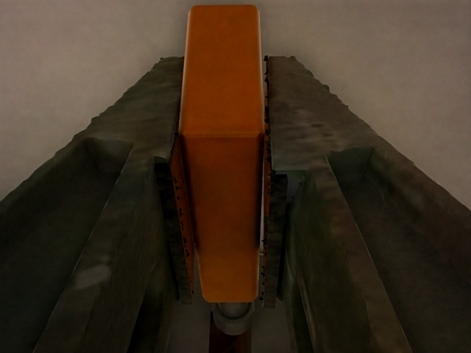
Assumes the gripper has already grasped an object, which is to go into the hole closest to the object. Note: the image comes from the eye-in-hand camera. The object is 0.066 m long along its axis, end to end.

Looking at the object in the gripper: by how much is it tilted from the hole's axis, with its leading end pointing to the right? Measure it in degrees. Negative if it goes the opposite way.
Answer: +15

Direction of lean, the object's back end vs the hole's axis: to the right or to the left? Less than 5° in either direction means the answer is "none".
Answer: Left

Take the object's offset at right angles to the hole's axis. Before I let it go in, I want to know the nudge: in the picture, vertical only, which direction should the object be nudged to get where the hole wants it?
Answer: Up

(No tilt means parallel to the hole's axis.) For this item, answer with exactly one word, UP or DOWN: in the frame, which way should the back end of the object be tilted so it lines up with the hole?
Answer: UP

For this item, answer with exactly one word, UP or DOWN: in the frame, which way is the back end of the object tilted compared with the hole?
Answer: DOWN

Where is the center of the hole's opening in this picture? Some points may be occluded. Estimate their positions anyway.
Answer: (230, 334)

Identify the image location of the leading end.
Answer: (233, 316)

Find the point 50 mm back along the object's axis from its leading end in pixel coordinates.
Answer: (226, 158)

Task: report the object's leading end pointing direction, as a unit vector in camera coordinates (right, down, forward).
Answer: [0.01, 0.60, 0.80]

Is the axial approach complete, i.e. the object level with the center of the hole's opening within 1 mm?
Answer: No

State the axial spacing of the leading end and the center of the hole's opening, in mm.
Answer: 12.8 mm

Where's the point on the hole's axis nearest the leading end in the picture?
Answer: (246, 309)

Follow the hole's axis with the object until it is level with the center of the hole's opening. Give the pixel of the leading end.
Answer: (218, 341)

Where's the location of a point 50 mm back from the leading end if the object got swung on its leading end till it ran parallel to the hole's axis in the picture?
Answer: (331, 157)

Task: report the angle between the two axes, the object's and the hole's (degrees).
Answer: 16°
